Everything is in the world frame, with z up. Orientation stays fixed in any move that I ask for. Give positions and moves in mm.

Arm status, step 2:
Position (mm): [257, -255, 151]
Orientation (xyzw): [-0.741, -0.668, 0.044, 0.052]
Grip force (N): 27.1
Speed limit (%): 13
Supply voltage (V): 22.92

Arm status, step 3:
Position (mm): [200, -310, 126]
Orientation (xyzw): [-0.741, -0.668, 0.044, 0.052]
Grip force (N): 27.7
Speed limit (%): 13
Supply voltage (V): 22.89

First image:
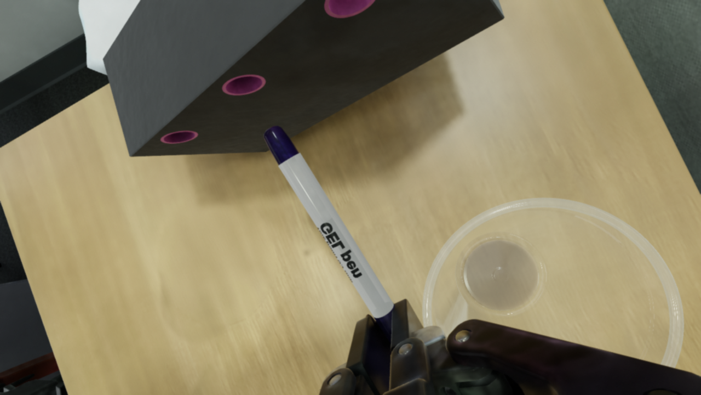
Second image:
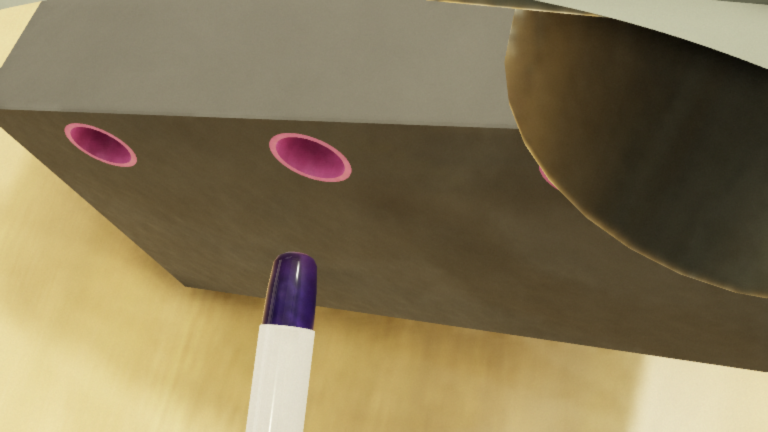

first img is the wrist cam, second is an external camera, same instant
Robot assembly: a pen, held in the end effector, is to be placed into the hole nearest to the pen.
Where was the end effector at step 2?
[257, -255, 151]
